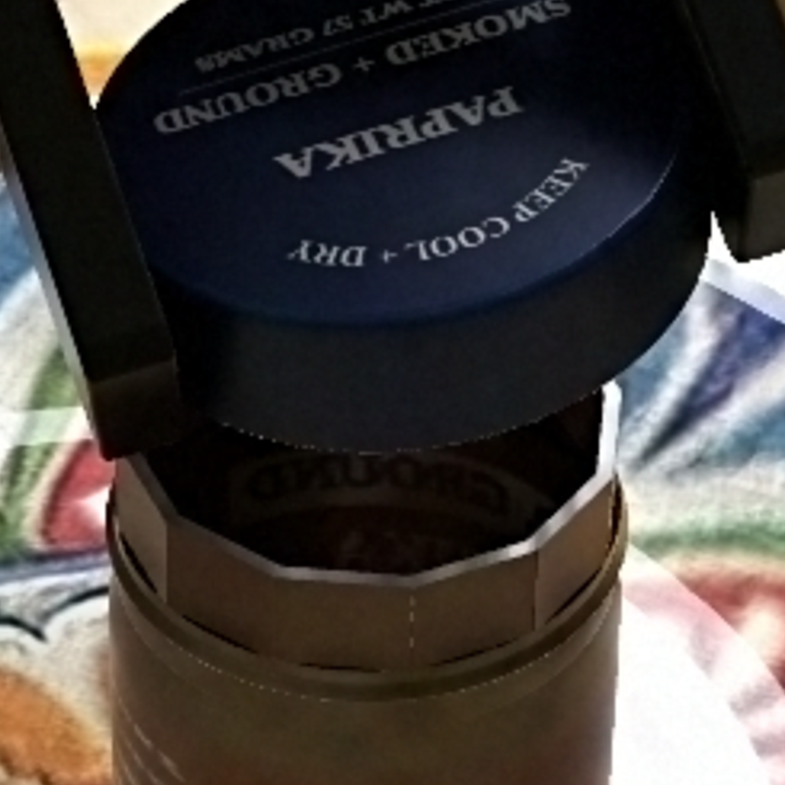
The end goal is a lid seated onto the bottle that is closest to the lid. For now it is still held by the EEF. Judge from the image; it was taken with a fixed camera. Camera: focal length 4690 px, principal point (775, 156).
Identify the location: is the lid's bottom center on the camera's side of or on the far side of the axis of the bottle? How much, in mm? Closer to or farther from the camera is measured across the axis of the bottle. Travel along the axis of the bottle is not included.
camera's side, 7.0 mm
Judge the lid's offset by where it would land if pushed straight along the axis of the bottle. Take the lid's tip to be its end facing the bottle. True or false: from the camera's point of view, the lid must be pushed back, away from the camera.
True
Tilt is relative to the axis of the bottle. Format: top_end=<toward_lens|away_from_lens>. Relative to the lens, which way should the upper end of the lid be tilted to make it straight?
top_end=away_from_lens
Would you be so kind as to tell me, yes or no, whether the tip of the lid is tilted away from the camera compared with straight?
Yes
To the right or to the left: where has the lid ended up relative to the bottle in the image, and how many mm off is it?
To the right, 2.8 mm
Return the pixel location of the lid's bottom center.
(409, 237)
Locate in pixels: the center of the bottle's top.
(370, 413)
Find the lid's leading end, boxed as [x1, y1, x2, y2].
[108, 40, 712, 454]
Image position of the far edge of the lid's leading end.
(413, 42)
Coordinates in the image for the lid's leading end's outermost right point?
(713, 214)
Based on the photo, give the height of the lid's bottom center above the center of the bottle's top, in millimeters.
25.9 mm
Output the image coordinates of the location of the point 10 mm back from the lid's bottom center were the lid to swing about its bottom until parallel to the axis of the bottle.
(412, 143)
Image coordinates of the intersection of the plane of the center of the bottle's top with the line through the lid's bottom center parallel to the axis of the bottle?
(401, 467)
